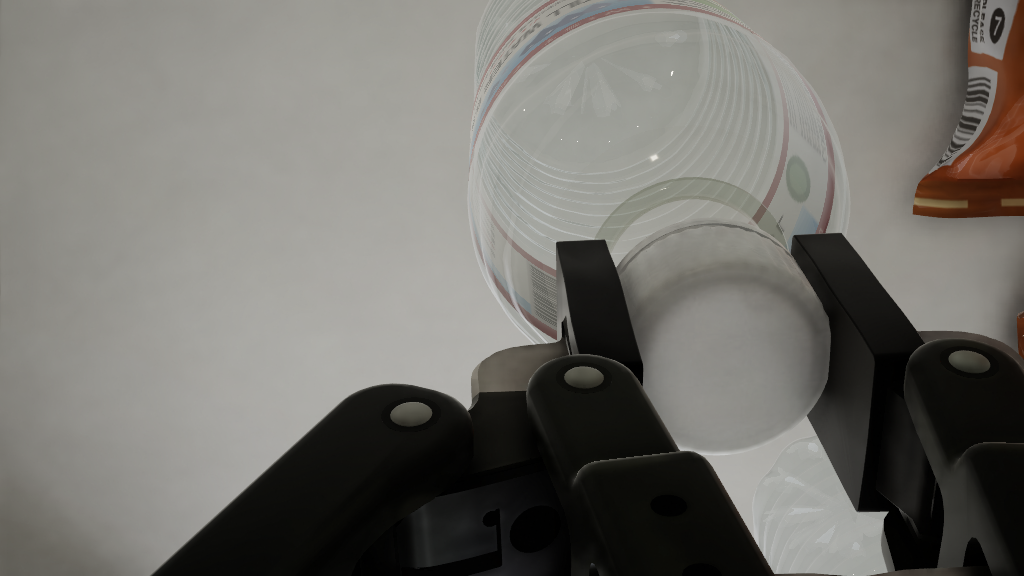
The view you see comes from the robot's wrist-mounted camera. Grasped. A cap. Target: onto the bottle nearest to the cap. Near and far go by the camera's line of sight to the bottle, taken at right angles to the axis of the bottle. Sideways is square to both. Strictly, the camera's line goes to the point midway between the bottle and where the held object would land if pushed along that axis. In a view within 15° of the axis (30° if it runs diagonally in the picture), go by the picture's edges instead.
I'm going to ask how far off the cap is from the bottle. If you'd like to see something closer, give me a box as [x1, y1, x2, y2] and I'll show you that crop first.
[490, 80, 890, 480]
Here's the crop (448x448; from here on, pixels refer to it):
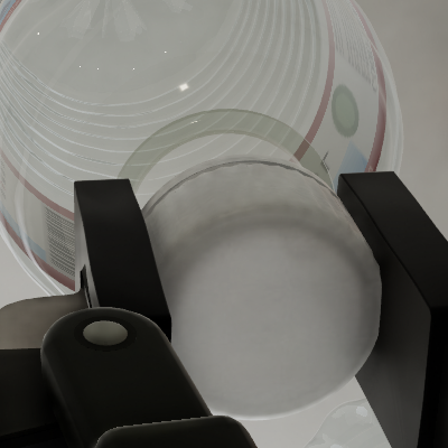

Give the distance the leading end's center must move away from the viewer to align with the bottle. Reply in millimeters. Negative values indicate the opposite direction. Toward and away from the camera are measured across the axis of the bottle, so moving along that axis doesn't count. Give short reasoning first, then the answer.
Leading end at (239, 263), bottle at (222, 223)
Gap along the axis ≈ 9.3 mm
Pushed straight on, it lands at (227, 235)
Its miss has a component of 13.4 px away from the viewer
Scale that way ≈ 7.16 px/mm
Offset = 13.4 / 7.16 = 1.9 mm
So: -1.9

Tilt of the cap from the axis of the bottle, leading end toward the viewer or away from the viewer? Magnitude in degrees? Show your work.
Leading end at (239, 263)
10 mm back along its center line: (254, 298)
If it were straight, that would be at (254, 297)
The difference has a component of 1.5 px away from the viewer
At about 7.8 px/mm, that's 1.5 / 7.8 = 0.2 mm
Its back end leans asin(0.2 / 10) = 1° that way, so its leading end points toward the viewer
So: toward, 1 degree

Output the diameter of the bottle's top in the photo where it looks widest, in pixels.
233 px

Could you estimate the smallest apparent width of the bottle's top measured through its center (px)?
211 px

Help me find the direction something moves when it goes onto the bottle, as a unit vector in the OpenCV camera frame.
[-0.02, -0.37, 0.93]

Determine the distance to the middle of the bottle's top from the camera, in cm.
17.6 cm
